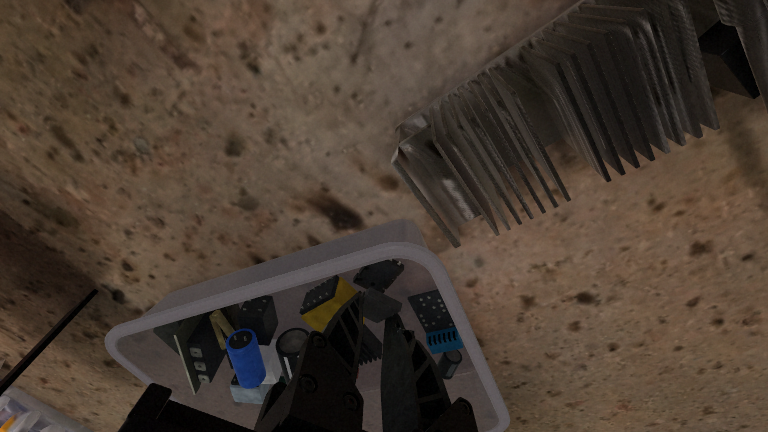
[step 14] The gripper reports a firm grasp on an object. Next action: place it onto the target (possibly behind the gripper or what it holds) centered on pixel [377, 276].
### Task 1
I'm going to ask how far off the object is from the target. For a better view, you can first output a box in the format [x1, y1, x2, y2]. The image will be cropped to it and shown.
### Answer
[320, 230, 440, 350]
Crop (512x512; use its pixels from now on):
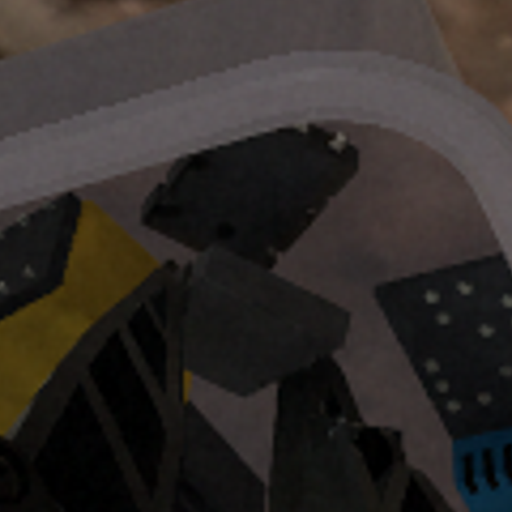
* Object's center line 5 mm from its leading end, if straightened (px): [232, 337]
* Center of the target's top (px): [246, 198]
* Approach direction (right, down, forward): [0.07, -0.54, 0.84]
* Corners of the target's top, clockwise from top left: [233, 104], [360, 171], [259, 285], [137, 224]
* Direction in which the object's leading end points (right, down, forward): [0.25, -0.74, 0.62]
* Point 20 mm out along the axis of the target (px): [233, 308]
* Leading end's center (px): [235, 307]
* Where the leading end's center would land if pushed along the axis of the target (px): [248, 208]
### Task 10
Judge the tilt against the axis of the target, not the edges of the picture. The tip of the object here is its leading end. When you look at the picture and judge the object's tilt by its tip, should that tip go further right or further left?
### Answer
The tip should go further left.
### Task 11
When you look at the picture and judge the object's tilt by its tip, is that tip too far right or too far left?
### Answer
The tip is too far right.
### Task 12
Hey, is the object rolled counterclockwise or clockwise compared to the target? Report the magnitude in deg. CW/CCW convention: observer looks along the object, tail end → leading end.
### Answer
0 deg
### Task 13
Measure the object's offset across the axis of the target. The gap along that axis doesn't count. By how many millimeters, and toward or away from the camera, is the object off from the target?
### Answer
1.6 mm away from the camera.
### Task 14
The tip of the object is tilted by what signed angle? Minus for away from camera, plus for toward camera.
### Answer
+18°
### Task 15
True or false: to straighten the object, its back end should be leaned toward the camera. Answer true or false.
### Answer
true
